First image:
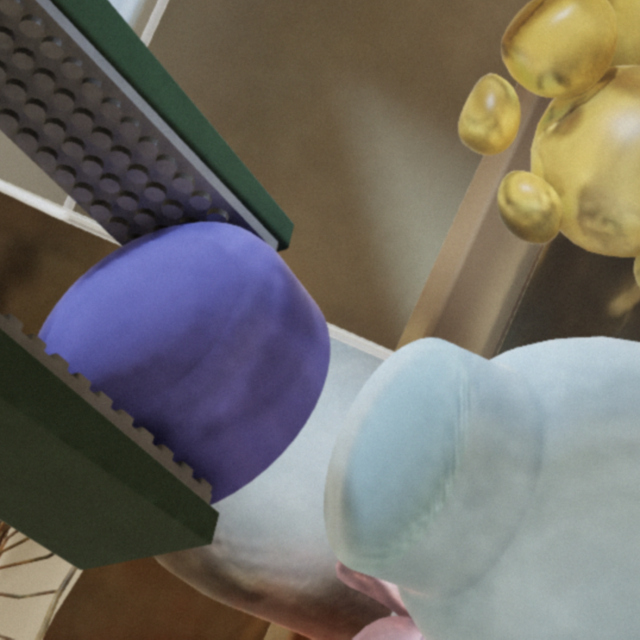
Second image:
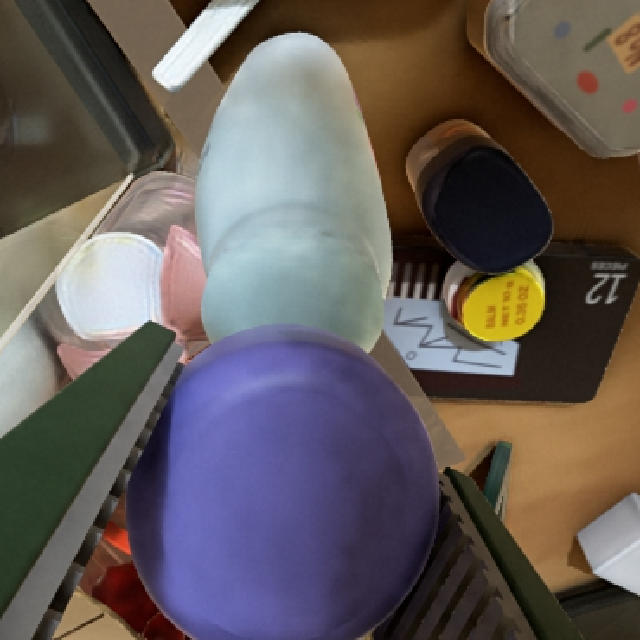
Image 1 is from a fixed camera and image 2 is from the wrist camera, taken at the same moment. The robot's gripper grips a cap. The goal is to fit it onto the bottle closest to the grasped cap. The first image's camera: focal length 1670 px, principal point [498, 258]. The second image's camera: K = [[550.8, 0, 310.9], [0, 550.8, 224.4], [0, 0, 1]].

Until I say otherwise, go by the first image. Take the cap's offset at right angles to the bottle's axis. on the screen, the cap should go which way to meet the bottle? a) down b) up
b
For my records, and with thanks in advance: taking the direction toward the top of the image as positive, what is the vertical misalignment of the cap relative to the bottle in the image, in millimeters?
-2.5 mm
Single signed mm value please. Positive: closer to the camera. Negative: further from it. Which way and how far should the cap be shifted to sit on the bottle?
2.5
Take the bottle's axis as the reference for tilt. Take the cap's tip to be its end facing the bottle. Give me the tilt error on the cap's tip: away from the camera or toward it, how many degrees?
Away from the camera, 19°
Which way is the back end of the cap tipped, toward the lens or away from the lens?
Toward the lens
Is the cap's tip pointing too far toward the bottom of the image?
Yes
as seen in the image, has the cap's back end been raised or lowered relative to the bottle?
it's been raised.
